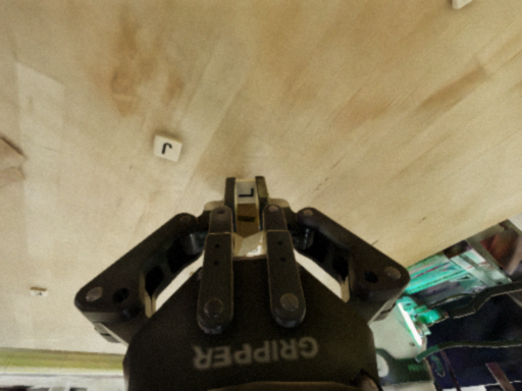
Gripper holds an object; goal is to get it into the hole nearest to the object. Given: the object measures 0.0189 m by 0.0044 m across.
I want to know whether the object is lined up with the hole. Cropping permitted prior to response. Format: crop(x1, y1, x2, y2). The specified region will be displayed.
crop(190, 150, 300, 260)
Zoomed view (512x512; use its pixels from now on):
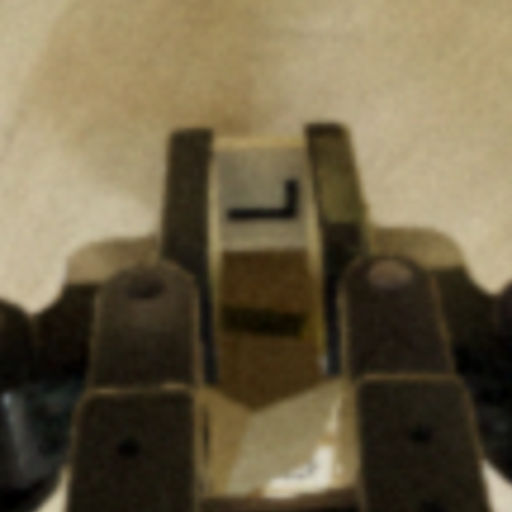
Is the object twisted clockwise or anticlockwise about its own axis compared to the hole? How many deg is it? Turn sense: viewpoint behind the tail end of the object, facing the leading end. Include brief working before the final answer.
Across its leading end, its midline runs from x=209, y=246 to x=322, y=242
Matched to the hole, that would run from x=209, y=247 to x=322, y=241
So it's rolled about 2° clockwise
Answer: clockwise, 2°
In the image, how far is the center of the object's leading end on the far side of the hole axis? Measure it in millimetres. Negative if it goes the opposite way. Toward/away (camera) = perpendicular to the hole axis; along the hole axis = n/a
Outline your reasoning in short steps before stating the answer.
Leading end at x=265, y=244, hole at x=251, y=320
Gap along the axis ≈ 12.9 mm
Pushed straight in, it lands at x=250, y=295
Its miss has a component of 24.5 px further from the camera
Scale that way ≈ 4.3 px/mm
Offset = 24.5 / 4.3 = 5.7 mm
Answer: 5.7
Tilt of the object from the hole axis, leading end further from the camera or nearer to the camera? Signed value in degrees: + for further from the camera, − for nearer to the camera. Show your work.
If it were straight, the object would be seen about 46° from end-on
It's seen about 59° from end-on
Its tail end leans 59 - 46 = 13° further from the camera, so its leading end points nearer to the camera
Answer: -13
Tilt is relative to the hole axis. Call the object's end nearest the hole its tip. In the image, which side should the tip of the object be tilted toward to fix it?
Left
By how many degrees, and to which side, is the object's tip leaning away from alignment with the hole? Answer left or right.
16 degrees, right
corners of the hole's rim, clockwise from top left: x=192, y=301, x=308, y=314, x=309, y=340, x=191, y=327
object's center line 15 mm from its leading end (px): x=262, y=163
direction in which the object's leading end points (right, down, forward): [0.00, 0.87, 0.49]
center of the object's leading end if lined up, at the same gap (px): x=266, y=270
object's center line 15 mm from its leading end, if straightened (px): x=285, y=178
